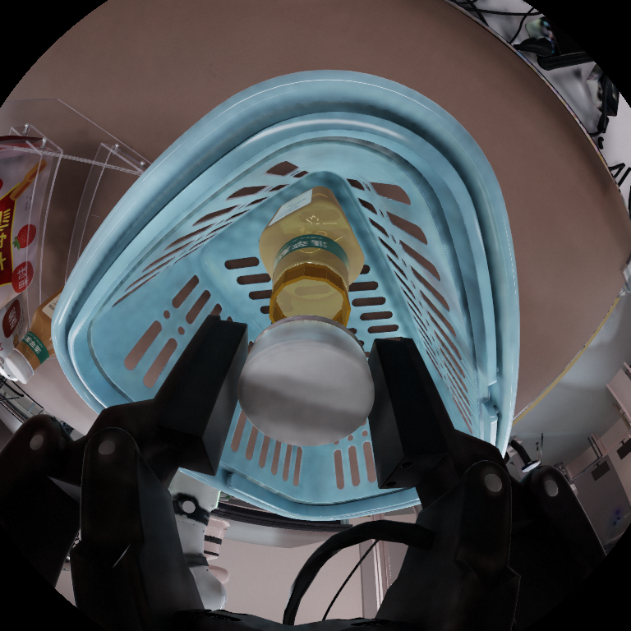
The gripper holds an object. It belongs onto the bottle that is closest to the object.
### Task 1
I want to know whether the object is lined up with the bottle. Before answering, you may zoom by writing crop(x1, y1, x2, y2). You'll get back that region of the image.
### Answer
crop(210, 220, 460, 470)
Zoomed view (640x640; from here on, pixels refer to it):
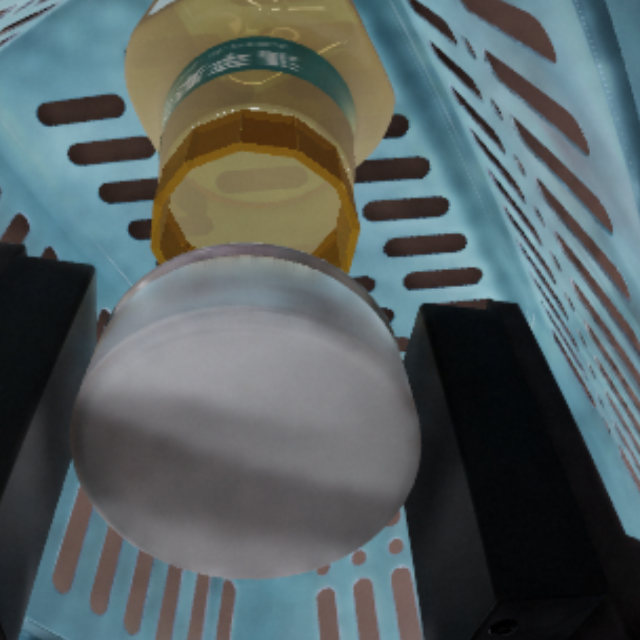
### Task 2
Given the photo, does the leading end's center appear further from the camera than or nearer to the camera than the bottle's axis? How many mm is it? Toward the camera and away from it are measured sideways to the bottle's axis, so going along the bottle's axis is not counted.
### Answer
further, 4 mm
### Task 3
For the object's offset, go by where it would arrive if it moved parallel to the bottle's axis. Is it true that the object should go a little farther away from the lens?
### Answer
No
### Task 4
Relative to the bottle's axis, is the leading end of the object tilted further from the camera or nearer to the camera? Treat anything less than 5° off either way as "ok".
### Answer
further
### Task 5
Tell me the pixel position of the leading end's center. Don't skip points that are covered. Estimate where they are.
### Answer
(248, 384)
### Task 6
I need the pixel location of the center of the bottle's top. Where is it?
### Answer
(253, 238)
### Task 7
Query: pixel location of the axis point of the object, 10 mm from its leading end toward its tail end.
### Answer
(245, 432)
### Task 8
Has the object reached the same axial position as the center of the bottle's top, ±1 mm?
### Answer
no
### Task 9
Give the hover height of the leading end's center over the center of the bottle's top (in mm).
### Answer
27 mm
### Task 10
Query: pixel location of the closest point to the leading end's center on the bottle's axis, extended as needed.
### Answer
(248, 360)
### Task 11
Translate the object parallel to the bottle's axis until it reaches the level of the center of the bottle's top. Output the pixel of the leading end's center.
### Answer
(253, 260)
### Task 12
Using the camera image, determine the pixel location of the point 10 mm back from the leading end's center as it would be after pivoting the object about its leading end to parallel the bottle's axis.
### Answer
(245, 445)
